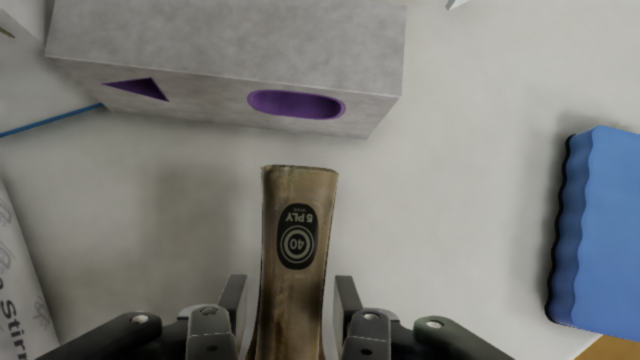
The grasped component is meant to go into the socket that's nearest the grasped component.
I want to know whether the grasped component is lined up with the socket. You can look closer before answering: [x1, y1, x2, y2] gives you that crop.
[160, 10, 510, 360]
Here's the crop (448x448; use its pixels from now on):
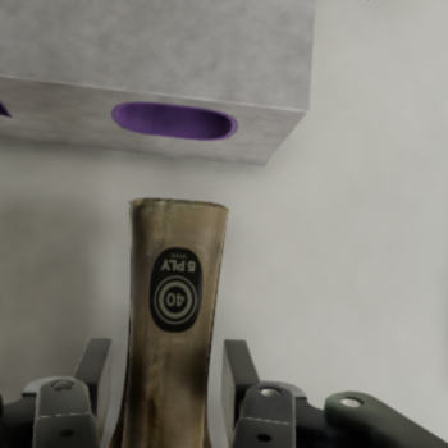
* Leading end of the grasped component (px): (179, 203)
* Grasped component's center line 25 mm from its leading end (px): (172, 278)
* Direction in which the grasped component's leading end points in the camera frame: [0.08, -0.99, 0.14]
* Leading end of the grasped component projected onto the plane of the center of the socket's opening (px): (186, 123)
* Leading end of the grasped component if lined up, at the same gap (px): (167, 203)

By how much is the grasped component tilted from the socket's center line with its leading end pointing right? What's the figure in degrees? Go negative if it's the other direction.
-0.2

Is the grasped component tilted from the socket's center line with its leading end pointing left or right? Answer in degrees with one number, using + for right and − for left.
-0.2
